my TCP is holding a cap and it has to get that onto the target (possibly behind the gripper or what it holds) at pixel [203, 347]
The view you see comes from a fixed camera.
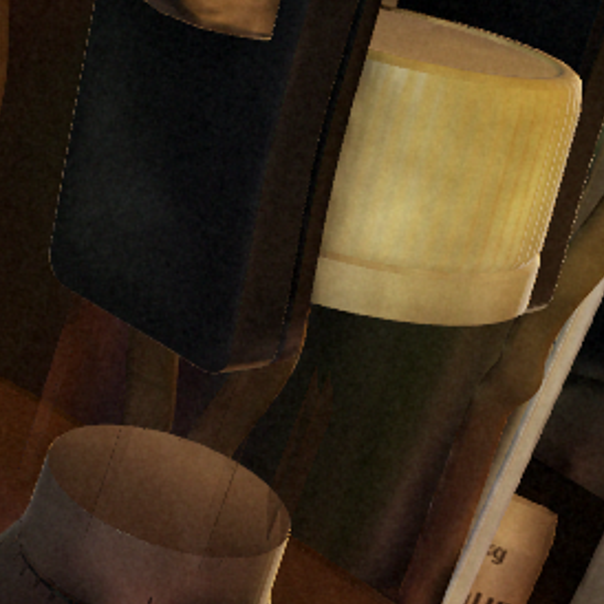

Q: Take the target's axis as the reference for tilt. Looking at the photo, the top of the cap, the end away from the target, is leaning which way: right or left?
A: left
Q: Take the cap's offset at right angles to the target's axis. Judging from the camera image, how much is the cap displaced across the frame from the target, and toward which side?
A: 9.4 mm toward the right
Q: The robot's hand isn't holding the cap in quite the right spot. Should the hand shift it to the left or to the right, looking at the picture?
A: It should shift it to the left.
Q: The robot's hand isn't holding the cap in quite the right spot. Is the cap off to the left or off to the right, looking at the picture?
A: It's off to the right.
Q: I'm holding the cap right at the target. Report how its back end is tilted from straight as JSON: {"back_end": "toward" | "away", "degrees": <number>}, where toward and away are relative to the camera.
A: {"back_end": "away", "degrees": 2}
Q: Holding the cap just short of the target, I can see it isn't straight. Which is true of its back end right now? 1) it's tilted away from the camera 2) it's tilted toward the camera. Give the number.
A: 1
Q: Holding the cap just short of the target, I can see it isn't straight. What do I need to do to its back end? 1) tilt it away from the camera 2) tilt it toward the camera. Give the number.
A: 2
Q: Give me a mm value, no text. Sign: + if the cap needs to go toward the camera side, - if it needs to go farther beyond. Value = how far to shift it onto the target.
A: -6.6
